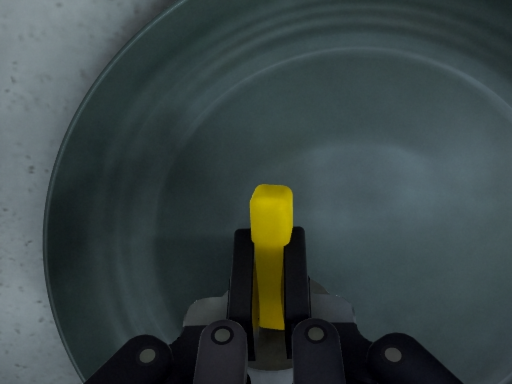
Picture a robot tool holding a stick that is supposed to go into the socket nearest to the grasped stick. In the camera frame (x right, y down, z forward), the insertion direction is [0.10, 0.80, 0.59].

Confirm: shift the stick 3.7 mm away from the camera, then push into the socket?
No. Tilt the stick's rear end 4° left and 6° towards the camera, pivoting on its leading end. Twist it 9° counterclockwise, as seen from its rear end. Then make that move, and slide it straight in.
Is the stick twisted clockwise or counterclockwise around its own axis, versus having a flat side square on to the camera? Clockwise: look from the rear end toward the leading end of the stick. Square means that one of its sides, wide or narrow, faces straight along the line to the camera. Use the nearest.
Clockwise
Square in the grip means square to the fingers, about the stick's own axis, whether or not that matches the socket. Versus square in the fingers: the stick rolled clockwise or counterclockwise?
Clockwise
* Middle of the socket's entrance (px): (274, 316)
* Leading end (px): (274, 319)
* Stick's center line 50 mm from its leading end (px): (271, 199)
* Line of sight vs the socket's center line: 40°
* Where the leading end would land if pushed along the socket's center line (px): (275, 324)
